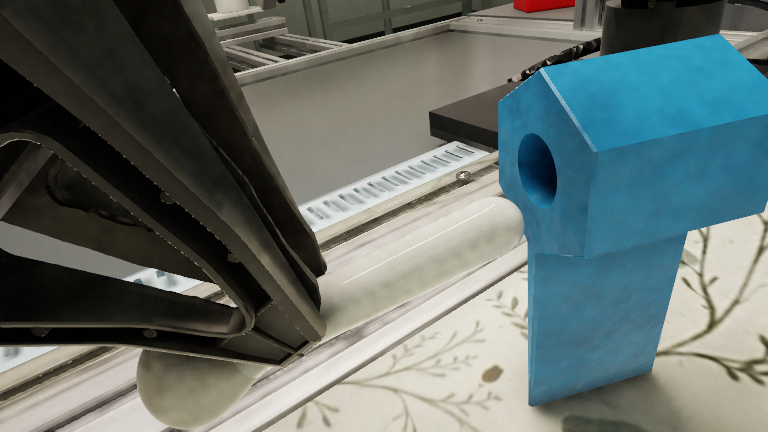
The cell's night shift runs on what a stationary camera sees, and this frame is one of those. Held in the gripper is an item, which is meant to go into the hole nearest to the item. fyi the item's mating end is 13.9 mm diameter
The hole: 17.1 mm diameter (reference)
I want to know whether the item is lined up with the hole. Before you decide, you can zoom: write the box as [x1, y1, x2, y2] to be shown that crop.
[290, 20, 670, 400]
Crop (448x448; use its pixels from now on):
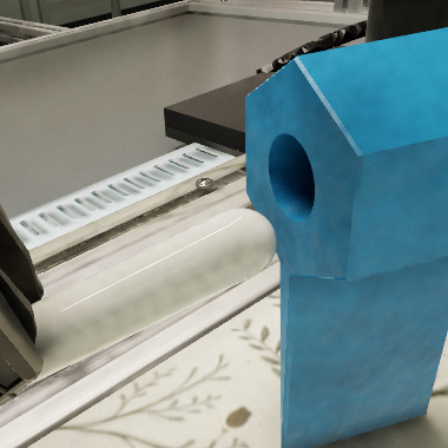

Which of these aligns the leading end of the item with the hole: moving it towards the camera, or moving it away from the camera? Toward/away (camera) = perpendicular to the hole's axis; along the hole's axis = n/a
away

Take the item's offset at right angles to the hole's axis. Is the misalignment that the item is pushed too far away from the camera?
No

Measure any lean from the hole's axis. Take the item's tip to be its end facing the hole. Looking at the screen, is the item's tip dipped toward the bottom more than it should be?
No

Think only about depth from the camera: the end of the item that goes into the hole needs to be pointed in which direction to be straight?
Away from the camera

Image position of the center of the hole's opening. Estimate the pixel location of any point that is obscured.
[289, 178]

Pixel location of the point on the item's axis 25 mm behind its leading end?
[153, 284]

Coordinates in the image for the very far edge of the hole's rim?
[270, 184]

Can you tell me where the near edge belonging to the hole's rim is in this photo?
[312, 170]

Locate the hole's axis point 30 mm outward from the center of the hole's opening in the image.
[139, 211]

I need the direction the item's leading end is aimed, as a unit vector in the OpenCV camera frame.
[0.88, -0.45, -0.17]

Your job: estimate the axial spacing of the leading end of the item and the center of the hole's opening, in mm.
6.4

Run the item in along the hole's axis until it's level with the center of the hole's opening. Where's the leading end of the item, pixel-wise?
[303, 219]

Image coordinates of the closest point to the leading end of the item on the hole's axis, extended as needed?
[259, 184]

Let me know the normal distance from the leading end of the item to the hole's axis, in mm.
8.4
